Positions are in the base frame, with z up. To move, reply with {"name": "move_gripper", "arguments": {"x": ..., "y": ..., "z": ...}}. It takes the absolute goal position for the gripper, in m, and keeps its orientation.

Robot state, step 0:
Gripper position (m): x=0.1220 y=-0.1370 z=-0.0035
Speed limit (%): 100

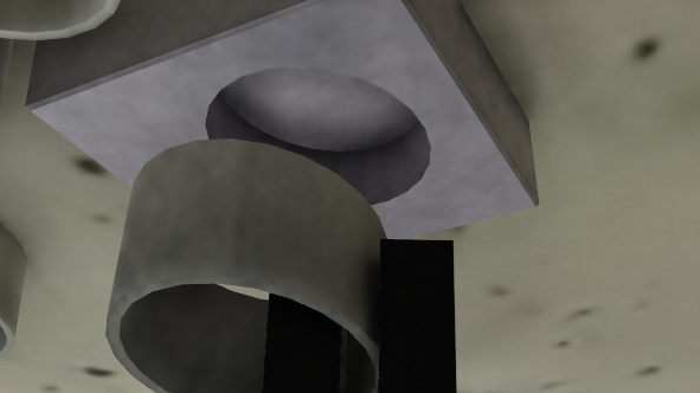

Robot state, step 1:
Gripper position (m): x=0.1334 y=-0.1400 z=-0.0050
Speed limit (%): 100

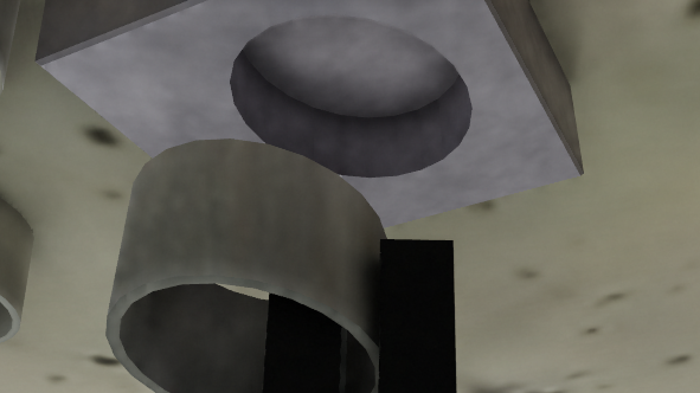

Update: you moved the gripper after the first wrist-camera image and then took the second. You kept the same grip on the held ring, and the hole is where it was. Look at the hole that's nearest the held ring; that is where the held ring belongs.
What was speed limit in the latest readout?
100%
